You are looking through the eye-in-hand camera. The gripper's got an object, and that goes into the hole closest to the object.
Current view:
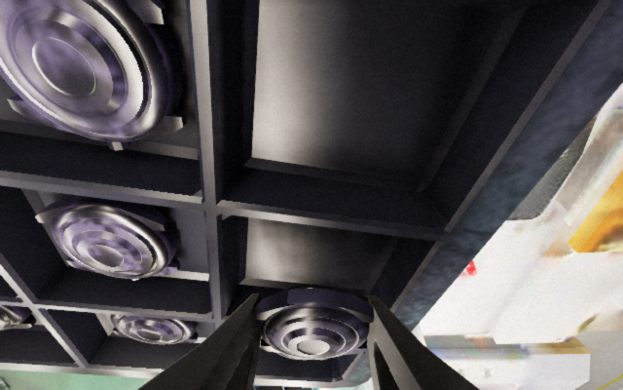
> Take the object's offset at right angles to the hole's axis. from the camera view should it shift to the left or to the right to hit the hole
to the right
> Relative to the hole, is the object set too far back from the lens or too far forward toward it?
Too far back from the lens, 12.3 mm.
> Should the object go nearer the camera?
Yes
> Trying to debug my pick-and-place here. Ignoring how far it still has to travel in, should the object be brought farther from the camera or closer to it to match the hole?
Closer
